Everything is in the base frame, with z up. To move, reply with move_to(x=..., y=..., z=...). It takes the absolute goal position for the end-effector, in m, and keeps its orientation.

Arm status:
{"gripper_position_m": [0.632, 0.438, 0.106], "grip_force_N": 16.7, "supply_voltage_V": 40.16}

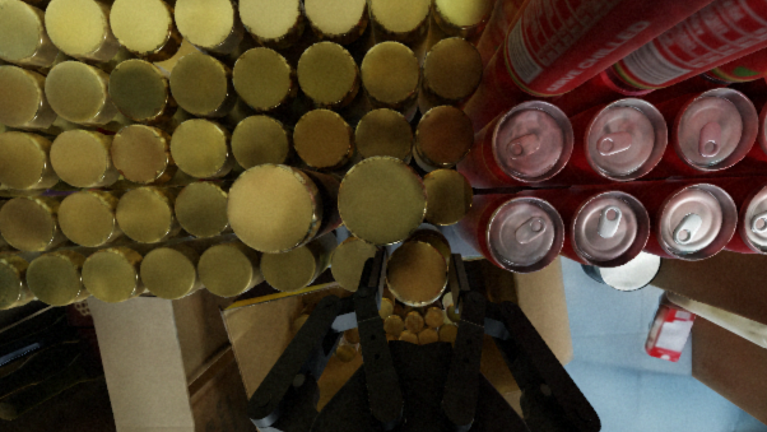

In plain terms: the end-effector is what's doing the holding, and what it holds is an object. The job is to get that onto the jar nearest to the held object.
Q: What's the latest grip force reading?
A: 16.7 N
